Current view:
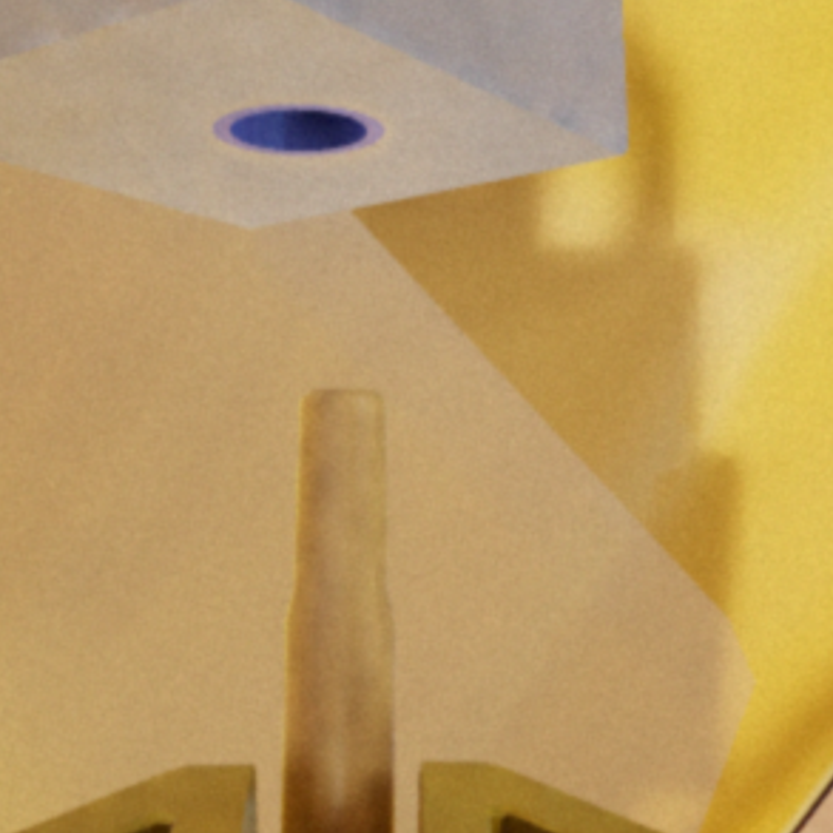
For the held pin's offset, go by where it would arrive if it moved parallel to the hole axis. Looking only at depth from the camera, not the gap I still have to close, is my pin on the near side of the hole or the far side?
It's on the near side.

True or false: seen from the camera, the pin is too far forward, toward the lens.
True

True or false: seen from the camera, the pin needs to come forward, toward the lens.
False

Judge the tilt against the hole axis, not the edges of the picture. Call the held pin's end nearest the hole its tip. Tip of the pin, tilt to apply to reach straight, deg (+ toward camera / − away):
-5°

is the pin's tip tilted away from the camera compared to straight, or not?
no

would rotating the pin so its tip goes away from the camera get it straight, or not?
yes

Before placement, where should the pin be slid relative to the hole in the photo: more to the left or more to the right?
It should be slid more to the left.

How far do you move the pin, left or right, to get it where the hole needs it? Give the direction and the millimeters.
3 mm left
